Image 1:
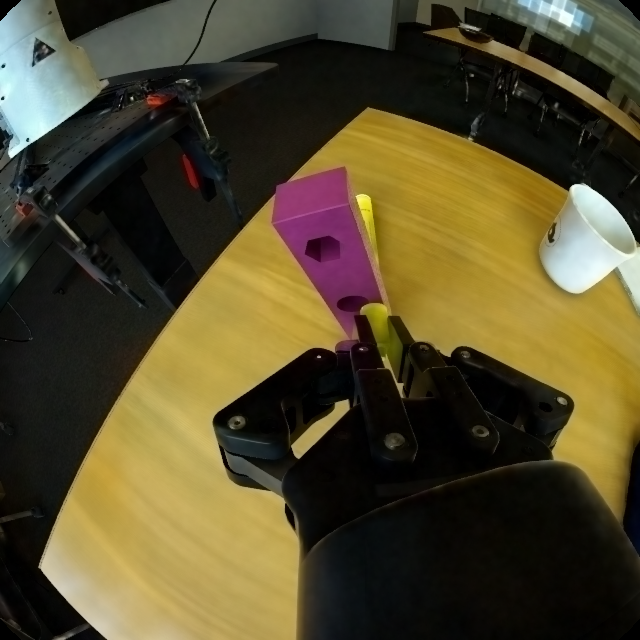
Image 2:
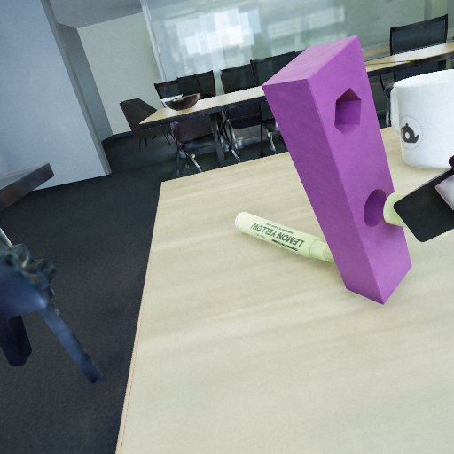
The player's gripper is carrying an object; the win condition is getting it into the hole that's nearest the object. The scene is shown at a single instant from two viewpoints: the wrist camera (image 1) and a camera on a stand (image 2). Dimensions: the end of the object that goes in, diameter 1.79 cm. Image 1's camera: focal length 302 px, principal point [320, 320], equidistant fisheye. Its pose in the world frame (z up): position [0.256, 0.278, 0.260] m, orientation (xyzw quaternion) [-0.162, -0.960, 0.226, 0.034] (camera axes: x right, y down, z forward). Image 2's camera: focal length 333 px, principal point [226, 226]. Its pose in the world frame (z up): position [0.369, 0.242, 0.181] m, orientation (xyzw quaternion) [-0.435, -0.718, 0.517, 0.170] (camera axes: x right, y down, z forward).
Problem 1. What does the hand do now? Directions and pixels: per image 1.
Swing the object's tail end 3° away from the viewer, pivoting on its leading end. Shift the object 11.7 mm to the left and 6.8 mm toward the viewer. Then slide it straight in.
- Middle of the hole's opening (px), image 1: [353, 304]
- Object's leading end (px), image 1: [373, 309]
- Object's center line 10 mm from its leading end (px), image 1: [374, 324]
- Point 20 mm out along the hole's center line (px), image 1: [354, 335]
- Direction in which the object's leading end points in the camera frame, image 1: [0.01, -0.87, 0.49]
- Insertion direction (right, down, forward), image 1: [0.00, -0.90, 0.44]
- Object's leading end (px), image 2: [392, 208]
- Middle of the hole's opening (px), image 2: [375, 208]
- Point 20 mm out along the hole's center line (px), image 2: [417, 216]
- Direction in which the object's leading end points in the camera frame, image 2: [-0.55, -0.19, 0.81]
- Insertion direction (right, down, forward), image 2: [-0.58, -0.23, 0.79]
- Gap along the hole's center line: 1.2 mm
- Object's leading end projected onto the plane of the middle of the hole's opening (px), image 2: [389, 207]
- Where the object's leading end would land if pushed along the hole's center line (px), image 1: [373, 308]

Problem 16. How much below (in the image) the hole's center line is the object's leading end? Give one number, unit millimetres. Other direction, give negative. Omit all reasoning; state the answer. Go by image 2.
-1.6

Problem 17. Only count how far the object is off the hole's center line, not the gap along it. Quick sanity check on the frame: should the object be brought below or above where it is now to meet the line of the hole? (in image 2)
Below
